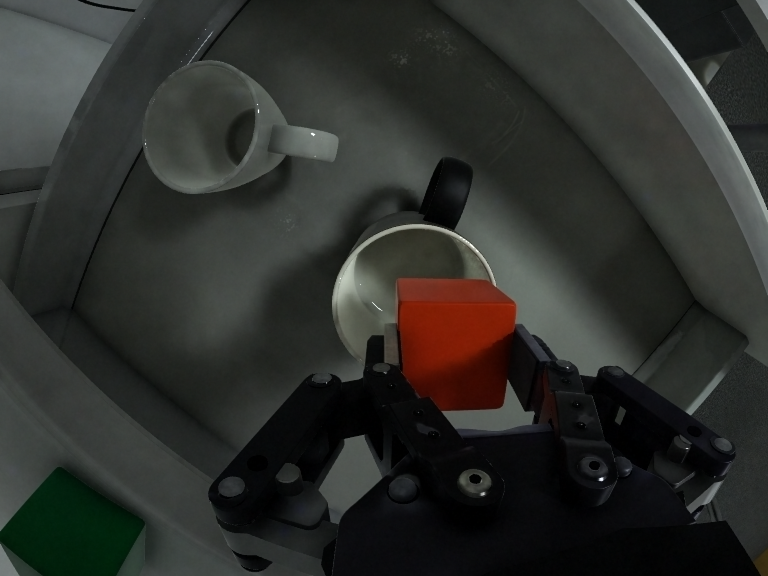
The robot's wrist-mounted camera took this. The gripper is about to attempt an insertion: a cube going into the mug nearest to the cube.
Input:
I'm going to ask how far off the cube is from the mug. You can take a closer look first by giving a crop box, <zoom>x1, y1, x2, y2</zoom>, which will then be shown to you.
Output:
<zoom>180, 176, 580, 576</zoom>
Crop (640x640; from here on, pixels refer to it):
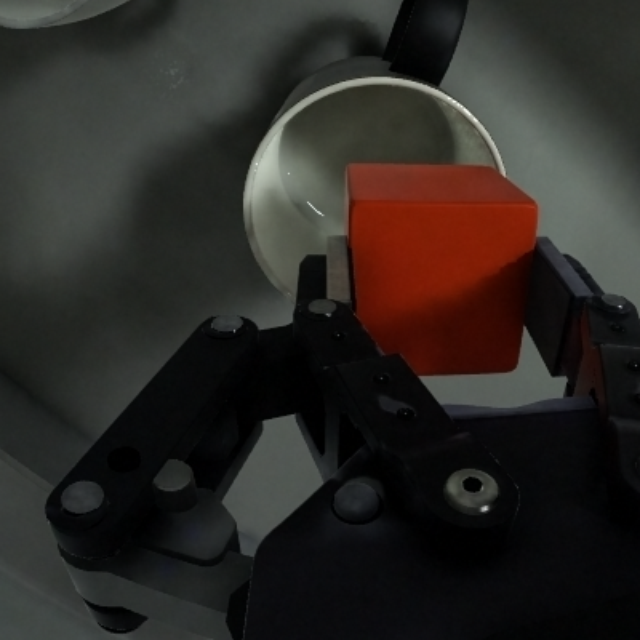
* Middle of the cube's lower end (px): (416, 236)
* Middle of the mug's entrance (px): (377, 212)
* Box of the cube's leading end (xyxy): [341, 162, 492, 304]
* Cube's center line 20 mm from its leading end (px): (425, 257)
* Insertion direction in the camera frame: [0.01, -0.28, 0.96]
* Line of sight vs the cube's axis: 20°
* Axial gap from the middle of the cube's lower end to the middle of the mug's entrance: 3 mm
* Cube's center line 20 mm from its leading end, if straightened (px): (424, 261)
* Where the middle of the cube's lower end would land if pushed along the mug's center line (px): (415, 233)
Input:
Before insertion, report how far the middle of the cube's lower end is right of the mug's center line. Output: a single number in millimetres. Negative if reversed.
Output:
10
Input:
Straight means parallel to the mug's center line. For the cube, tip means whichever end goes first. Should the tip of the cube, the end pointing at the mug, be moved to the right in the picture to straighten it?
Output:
Yes
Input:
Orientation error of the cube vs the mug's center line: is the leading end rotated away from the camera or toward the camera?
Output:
Away
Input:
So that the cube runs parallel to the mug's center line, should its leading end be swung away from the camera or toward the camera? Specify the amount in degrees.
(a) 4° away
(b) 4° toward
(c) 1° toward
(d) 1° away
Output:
b
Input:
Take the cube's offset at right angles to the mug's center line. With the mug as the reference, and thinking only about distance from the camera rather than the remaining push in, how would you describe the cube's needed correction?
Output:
Closer to the camera
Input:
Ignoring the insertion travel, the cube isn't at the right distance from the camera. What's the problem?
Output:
It's too far from the camera.
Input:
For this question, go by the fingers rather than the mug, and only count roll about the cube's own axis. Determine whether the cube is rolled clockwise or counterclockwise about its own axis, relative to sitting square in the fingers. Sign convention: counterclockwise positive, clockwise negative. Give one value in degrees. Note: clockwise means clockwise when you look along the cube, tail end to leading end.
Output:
0
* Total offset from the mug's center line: 15 mm
